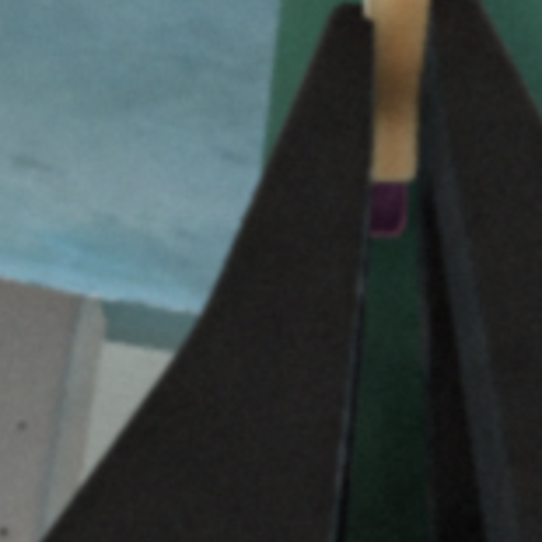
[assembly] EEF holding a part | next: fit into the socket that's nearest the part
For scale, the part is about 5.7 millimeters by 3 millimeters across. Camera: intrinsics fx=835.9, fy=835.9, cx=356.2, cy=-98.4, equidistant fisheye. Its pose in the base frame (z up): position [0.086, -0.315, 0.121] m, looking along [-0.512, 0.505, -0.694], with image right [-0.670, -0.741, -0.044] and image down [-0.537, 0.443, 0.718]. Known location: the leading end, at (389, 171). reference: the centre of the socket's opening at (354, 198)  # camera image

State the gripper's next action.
Turn the part 5 degrees clockwise, as seen from its rear end. Move the part 4.2 mm left. Then guide it straight in.
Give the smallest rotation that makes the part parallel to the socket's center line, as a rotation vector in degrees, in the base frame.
[1, 1, 1]
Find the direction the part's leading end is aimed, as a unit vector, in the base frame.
[-0.74, 0.67, -0.03]
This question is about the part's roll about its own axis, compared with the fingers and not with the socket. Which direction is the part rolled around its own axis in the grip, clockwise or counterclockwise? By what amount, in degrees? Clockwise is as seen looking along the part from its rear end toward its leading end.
4 degrees counterclockwise
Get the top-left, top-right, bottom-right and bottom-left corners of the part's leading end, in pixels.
(363, 160), (413, 157), (415, 181), (364, 185)
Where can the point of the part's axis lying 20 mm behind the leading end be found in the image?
(395, 84)
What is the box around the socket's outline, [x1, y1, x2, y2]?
[304, 166, 401, 232]
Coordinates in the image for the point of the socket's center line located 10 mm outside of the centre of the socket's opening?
(351, 163)
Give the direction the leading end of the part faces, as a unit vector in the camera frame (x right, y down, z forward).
[0.00, 0.67, 0.74]
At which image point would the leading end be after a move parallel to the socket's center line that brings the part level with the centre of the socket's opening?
(388, 201)
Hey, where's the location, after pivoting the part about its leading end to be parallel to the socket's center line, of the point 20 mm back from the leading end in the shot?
(390, 77)
